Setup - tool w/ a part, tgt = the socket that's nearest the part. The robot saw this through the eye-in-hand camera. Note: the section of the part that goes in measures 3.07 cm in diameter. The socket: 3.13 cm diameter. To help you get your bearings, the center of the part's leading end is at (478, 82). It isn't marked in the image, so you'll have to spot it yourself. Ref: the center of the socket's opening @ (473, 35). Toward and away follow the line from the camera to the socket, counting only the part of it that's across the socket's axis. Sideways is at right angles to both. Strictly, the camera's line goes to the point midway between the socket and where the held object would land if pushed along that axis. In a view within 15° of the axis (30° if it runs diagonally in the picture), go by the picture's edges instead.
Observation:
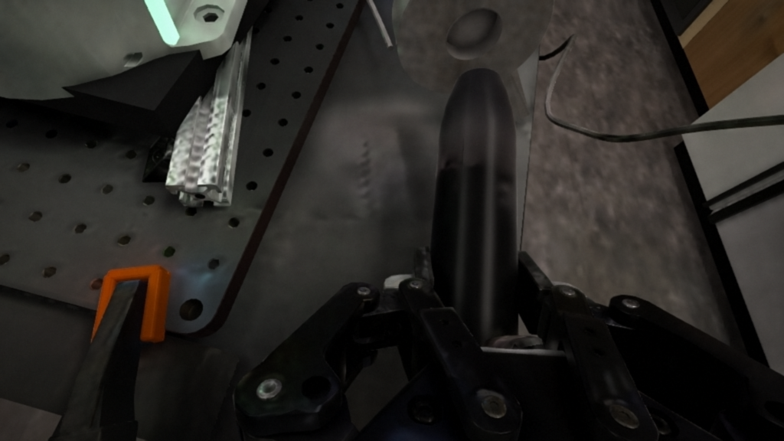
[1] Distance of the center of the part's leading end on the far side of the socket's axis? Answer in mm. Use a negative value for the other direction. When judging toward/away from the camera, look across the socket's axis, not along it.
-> 9
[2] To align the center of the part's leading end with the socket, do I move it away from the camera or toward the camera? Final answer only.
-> Toward
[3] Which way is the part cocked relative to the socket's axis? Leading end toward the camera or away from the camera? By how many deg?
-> Toward, 1 deg
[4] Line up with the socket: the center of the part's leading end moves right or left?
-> Right
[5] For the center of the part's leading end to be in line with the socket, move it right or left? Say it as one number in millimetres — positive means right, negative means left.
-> 5
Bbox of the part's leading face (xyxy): [455, 65, 502, 97]
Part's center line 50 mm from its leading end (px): (475, 163)
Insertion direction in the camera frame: [-0.12, -0.90, 0.42]
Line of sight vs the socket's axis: 41 deg
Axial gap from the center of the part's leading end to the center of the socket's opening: 24 mm
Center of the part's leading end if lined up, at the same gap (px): (483, 67)
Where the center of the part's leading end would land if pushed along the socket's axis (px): (468, 51)
